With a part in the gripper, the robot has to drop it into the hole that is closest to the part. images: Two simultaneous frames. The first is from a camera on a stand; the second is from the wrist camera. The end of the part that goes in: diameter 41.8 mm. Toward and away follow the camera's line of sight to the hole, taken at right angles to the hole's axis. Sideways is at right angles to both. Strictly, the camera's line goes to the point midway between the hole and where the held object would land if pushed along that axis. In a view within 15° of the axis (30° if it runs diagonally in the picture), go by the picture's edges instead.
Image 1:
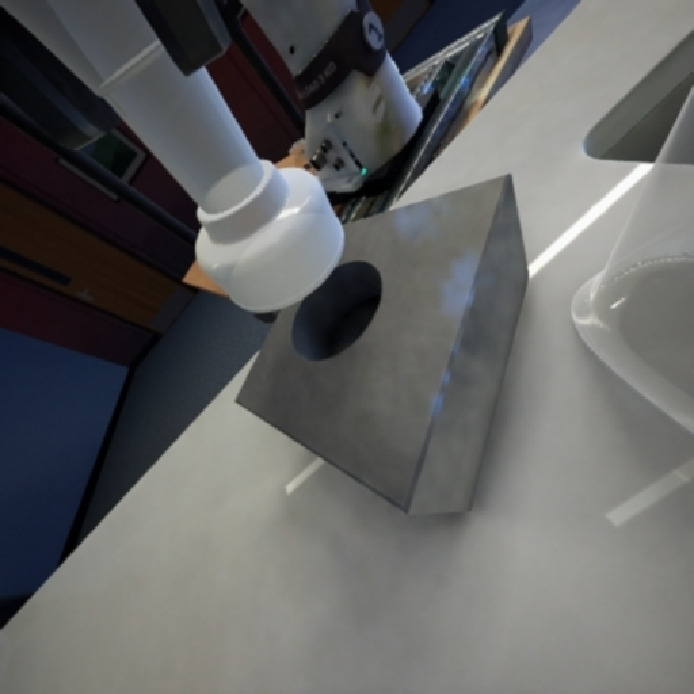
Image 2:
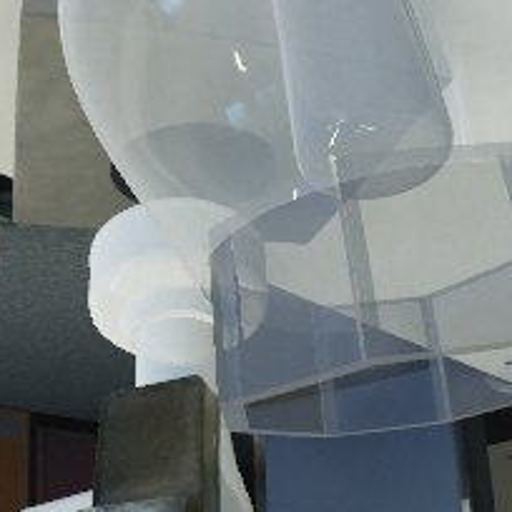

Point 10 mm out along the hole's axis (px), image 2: (196, 207)
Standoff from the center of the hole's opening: 23.1 mm
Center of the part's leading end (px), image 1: (284, 258)
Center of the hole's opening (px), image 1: (331, 308)
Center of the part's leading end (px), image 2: (177, 260)
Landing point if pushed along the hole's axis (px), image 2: (174, 178)
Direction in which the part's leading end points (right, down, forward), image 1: [0.34, 0.45, 0.83]
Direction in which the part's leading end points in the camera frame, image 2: [-0.03, -0.73, 0.68]
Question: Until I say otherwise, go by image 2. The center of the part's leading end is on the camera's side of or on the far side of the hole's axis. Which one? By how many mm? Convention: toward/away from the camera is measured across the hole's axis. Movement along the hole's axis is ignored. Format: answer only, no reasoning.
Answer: Far side, 2.3 mm
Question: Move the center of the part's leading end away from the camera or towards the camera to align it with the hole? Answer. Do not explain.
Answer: Towards
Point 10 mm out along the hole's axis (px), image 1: (313, 292)
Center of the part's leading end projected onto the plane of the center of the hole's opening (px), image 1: (330, 298)
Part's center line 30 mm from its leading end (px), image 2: (180, 367)
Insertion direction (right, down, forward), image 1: [0.60, 0.43, 0.68]
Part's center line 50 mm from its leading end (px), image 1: (114, 31)
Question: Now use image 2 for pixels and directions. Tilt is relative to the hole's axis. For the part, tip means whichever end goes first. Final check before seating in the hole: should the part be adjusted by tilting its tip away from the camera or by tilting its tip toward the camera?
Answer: It should be adjusted by tilting its tip 17° toward the camera.
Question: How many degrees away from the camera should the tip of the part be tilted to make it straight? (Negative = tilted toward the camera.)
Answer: -17°
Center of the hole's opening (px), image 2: (194, 172)
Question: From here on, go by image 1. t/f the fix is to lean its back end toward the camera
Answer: false
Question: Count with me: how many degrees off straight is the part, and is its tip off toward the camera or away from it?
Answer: 13 degrees, away from the camera.
